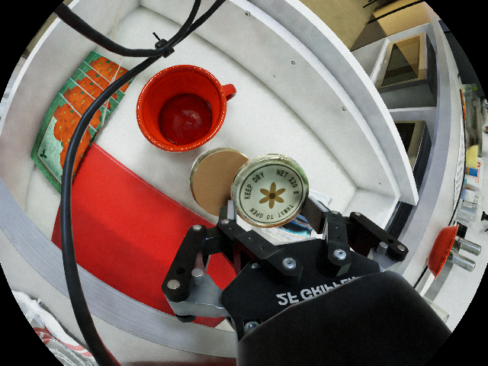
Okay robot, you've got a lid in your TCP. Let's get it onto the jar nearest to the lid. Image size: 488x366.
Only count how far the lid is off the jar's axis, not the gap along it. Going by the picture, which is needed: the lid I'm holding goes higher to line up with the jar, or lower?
higher

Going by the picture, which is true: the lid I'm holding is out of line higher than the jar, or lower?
lower

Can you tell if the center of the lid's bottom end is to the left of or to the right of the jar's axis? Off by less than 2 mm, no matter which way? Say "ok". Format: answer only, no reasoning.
right

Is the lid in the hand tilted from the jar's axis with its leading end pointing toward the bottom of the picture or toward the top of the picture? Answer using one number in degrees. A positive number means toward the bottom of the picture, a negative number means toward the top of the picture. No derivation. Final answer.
-11

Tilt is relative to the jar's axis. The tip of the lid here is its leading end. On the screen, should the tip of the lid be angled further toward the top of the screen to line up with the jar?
No

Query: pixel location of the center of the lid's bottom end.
(270, 192)

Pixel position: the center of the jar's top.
(226, 185)

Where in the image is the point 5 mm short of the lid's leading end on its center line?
(271, 194)

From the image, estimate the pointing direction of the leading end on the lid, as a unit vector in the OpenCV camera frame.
[-0.07, -0.38, 0.92]

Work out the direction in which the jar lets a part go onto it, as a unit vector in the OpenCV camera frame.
[-0.26, -0.19, 0.95]

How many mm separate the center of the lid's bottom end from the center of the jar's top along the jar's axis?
Hard to tell at this size: about 16 to 34 mm. A closer look would settle it.

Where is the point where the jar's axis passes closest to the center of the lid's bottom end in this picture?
(230, 190)

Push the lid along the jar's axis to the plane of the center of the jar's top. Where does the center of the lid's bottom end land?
(262, 187)

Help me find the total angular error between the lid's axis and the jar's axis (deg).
15 deg
